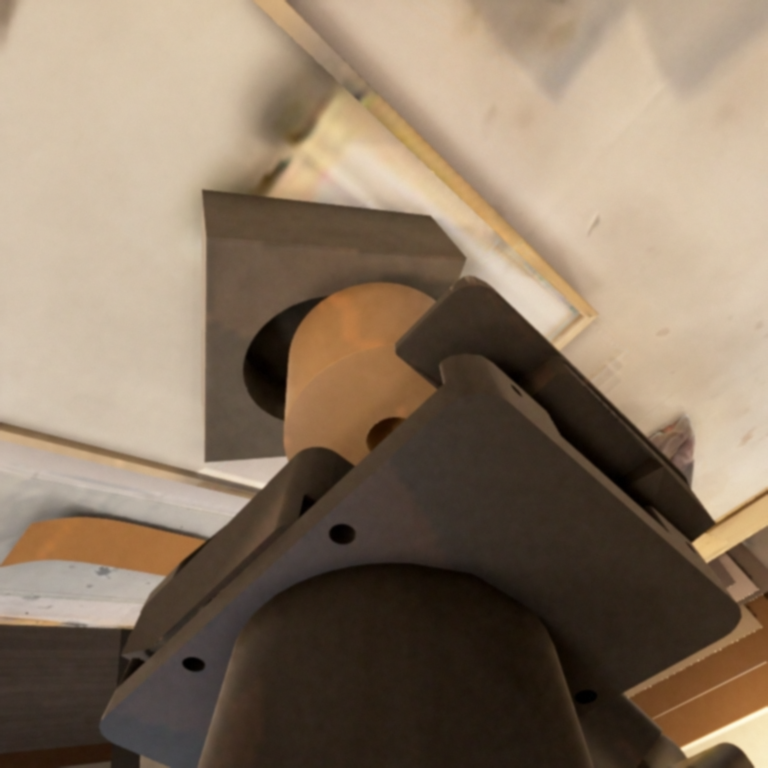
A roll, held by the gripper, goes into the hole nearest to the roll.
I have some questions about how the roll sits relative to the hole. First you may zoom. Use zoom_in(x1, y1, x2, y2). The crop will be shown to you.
zoom_in(110, 110, 580, 580)
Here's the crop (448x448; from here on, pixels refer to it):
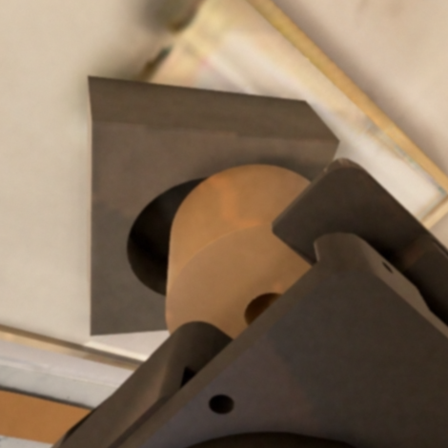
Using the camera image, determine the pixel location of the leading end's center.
[253, 241]
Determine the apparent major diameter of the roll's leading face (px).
164
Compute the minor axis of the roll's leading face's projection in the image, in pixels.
141
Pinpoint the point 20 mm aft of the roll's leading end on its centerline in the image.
[259, 267]
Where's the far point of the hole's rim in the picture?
[229, 293]
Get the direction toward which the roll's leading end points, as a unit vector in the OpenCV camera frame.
[-0.13, -0.54, 0.83]
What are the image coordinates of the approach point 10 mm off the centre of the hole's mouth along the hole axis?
[212, 259]
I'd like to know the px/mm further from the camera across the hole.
1.7
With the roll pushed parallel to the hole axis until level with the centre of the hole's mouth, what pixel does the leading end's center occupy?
[245, 222]
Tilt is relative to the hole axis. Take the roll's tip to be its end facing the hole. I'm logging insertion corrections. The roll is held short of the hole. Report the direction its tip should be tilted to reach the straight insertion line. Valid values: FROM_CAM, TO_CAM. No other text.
TO_CAM
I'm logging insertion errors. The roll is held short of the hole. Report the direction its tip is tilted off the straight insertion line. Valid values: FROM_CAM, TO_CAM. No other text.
FROM_CAM
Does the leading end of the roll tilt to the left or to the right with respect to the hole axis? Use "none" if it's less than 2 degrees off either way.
Right
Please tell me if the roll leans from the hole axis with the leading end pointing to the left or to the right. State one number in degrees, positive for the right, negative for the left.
7
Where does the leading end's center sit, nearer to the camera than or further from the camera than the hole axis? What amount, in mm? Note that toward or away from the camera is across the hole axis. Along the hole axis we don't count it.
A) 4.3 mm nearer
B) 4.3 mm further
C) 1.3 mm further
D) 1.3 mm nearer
A
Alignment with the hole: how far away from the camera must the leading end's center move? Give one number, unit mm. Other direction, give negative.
4.3
